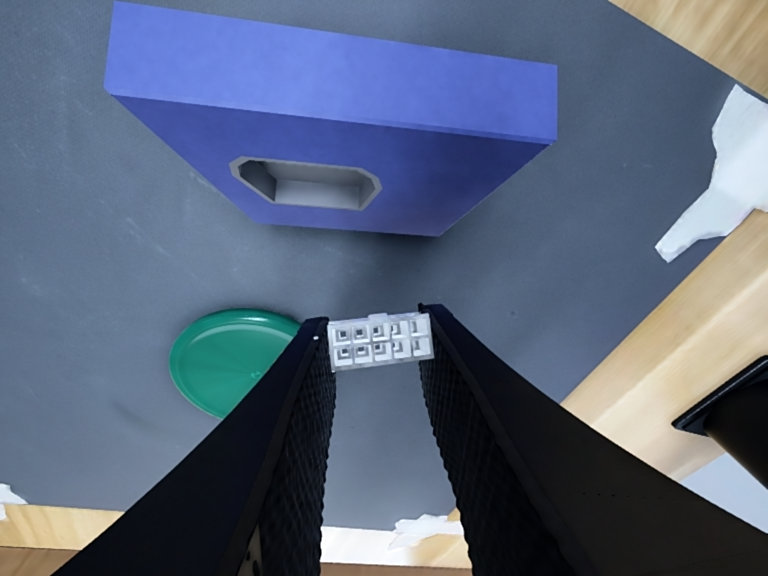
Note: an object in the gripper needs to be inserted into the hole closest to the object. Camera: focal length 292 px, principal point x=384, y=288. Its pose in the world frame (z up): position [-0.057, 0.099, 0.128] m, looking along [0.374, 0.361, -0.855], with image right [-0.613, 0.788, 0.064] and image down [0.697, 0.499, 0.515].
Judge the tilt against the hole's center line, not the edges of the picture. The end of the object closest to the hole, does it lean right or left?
It leans left.
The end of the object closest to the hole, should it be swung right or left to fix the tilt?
It should be swung right.
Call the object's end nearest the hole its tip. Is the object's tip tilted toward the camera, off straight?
No.
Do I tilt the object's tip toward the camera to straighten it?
Yes.
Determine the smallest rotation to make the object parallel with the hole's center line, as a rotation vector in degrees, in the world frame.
[2, 5, -7]
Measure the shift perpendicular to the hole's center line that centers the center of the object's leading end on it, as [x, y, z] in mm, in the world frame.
[10.1, -14.9, -1.0]
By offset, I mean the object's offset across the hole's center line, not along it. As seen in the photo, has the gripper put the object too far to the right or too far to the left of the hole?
It has put it too far to the right.
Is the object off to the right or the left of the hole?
It's off to the right.
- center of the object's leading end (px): x=374, y=315
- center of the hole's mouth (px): x=311, y=188
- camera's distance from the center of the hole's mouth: 8.3 cm
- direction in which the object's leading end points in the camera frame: [-0.11, -0.99, 0.11]
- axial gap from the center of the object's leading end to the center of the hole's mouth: 32.2 mm
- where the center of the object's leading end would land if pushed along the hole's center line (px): x=380, y=193
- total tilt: 9.2°
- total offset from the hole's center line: 18.0 mm
